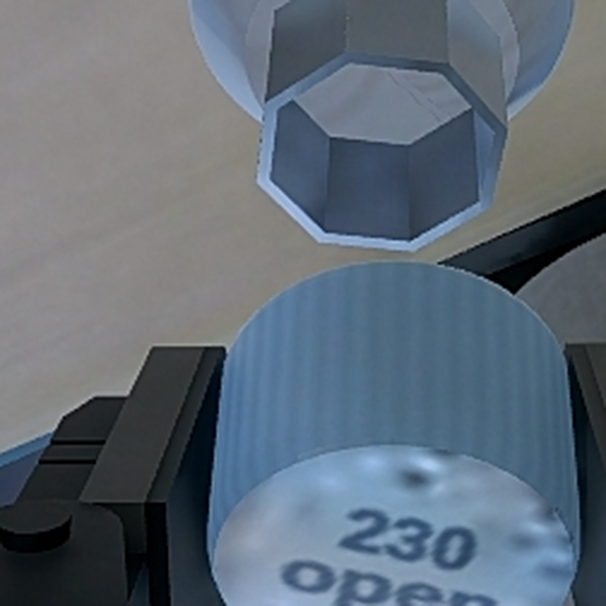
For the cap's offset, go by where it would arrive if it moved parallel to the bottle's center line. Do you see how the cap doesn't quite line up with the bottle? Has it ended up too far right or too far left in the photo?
It's ended up too far right.
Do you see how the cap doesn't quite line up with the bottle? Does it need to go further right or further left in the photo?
It needs to go further left.
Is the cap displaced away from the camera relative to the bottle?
Yes
